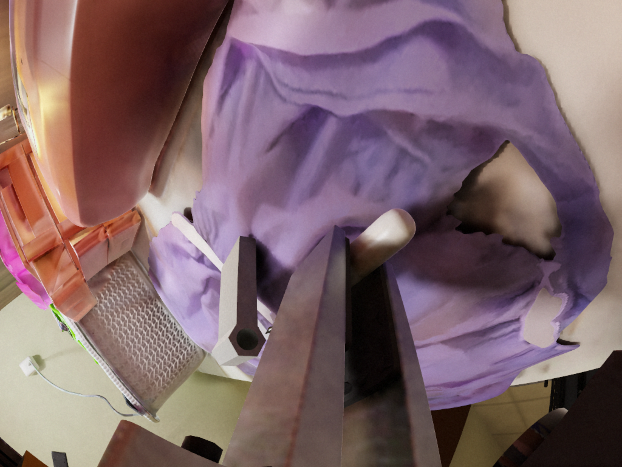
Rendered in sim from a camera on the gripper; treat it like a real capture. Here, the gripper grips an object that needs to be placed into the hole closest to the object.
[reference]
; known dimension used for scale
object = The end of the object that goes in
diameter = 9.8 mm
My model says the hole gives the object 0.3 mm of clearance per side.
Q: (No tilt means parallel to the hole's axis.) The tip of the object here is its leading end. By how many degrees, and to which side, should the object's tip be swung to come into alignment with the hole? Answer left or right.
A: 5 degrees, right
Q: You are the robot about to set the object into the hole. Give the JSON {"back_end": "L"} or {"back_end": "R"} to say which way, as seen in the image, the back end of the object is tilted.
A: {"back_end": "R"}
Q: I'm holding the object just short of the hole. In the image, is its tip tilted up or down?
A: Down
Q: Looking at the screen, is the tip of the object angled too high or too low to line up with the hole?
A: Too low
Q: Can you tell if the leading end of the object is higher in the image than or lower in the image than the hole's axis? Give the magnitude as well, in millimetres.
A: higher, 3.3 mm
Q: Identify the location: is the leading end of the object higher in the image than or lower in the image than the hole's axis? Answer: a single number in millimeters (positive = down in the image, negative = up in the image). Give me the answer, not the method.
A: -3.3
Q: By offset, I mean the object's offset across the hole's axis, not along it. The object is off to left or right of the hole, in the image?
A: Right
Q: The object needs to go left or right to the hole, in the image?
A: Left
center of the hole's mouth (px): (247, 339)
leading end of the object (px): (265, 333)
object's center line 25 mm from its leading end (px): (291, 313)
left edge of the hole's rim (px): (236, 337)
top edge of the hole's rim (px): (248, 328)
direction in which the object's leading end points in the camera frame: [-0.53, 0.57, 0.62]
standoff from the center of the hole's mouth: 2.8 mm
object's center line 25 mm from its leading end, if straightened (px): (286, 320)
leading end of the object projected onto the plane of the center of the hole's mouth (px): (263, 334)
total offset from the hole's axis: 8.3 mm
